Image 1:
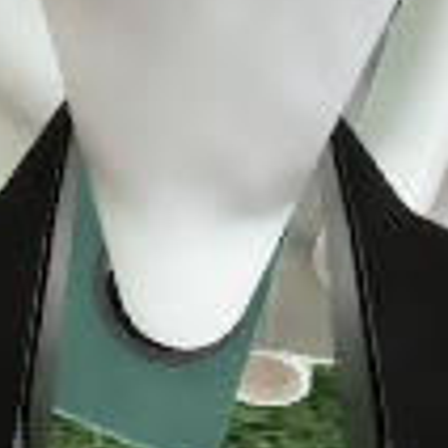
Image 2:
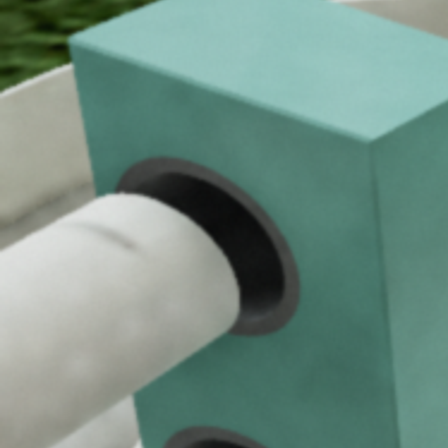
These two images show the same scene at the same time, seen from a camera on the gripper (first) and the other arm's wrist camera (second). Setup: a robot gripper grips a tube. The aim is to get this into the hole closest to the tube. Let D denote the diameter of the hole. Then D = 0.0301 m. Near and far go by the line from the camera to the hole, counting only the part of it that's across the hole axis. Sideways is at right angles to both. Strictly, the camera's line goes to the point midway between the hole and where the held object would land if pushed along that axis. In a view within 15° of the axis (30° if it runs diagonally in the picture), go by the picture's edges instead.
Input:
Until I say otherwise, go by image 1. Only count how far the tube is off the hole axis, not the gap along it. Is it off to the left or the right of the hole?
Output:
right

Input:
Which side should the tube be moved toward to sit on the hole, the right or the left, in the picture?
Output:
left

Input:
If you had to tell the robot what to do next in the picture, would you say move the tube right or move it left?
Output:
I'd say move it left.

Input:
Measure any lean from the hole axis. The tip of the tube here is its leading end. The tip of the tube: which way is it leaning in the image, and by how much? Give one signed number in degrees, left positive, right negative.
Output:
-3°

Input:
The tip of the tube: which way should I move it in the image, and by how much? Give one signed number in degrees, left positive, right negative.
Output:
3°
